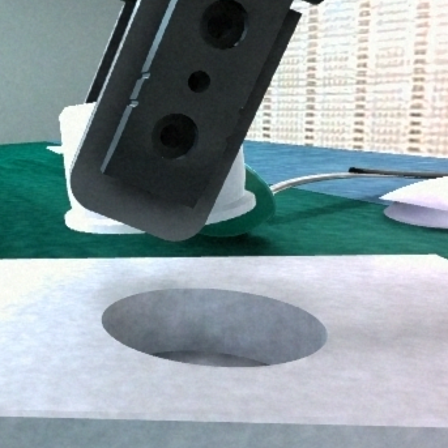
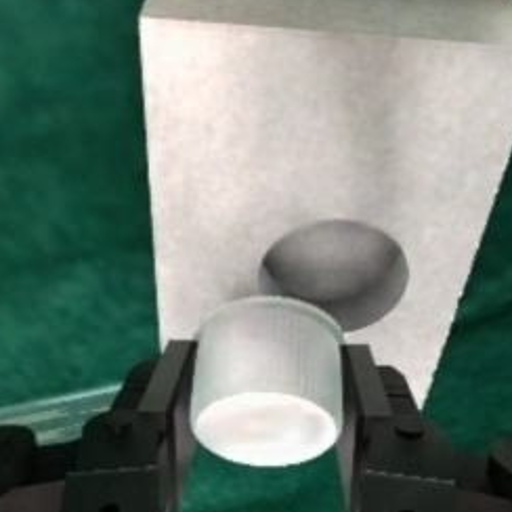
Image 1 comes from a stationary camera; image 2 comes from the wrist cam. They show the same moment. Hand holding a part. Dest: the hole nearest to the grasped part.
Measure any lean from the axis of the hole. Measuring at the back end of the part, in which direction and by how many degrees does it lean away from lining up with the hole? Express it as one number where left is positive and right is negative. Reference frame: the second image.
+1.6°
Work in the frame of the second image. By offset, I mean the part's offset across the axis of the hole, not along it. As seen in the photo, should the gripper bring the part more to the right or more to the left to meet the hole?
It should bring it more to the right.
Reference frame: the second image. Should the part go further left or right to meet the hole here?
right
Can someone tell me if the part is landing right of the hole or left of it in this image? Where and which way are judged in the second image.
It's landing left of it.
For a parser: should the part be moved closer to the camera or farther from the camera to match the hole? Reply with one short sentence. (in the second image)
It should be moved closer to the camera.
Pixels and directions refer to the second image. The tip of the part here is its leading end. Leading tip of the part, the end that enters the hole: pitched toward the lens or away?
Toward the lens
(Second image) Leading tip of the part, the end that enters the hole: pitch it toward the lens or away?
Away
